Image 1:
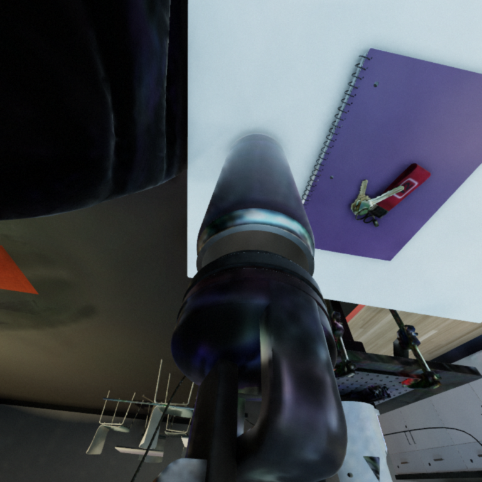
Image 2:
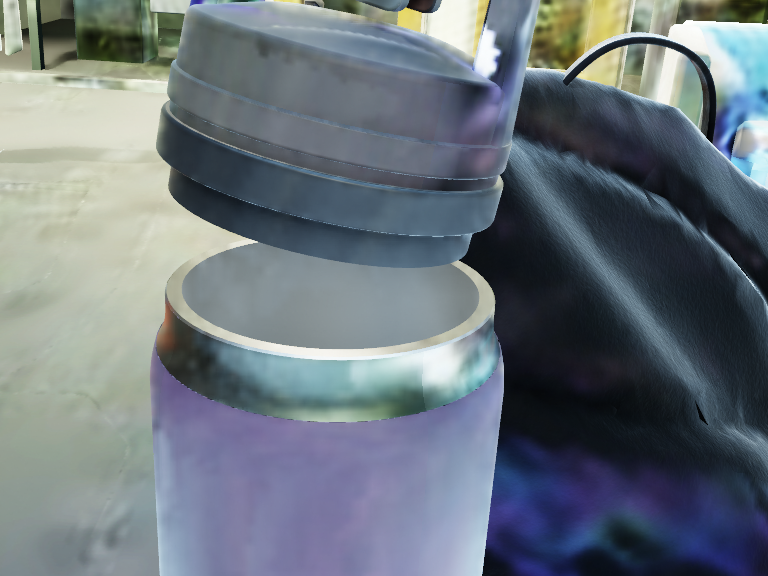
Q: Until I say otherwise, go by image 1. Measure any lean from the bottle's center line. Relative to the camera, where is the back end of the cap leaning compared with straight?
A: Toward the camera
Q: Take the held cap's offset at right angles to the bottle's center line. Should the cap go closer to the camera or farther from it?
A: Closer
